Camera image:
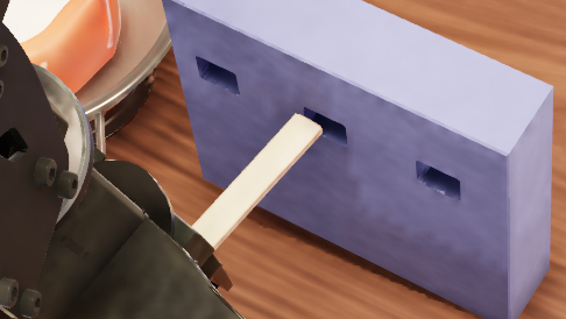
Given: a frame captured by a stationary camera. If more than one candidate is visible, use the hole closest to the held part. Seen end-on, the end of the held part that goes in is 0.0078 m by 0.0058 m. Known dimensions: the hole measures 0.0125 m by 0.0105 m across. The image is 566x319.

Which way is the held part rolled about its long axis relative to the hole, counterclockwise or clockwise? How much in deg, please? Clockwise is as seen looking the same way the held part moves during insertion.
clockwise, 15.0°
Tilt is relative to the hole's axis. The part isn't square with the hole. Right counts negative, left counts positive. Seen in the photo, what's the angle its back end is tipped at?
6.4°
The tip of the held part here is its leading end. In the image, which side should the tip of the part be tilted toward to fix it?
Left
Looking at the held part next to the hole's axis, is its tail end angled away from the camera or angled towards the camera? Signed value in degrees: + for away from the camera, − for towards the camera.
11.4
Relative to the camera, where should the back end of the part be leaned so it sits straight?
Toward the camera
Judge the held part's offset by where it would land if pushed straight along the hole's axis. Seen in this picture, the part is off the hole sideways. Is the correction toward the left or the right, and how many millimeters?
Toward the right, 3.8 mm
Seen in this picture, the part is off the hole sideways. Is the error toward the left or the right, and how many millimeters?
Toward the left, 3.8 mm
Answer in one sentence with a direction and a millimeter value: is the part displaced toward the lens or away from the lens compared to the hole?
It is displaced 2.6 mm toward the lens.
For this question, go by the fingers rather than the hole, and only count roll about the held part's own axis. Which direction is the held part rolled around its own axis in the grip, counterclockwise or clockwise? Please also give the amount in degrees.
clockwise, 13.9°
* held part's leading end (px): (311, 121)
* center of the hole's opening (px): (325, 127)
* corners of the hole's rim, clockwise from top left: (302, 105), (345, 126), (348, 148), (306, 128)
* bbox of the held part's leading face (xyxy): [299, 108, 323, 133]
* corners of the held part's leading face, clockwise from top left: (300, 108), (323, 127), (322, 133), (299, 115)
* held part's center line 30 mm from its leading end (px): (232, 209)
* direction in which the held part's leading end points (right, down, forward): [0.66, -0.73, 0.20]
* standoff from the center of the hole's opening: 2.1 mm
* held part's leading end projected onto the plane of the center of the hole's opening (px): (315, 115)
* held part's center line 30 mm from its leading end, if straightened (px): (247, 211)
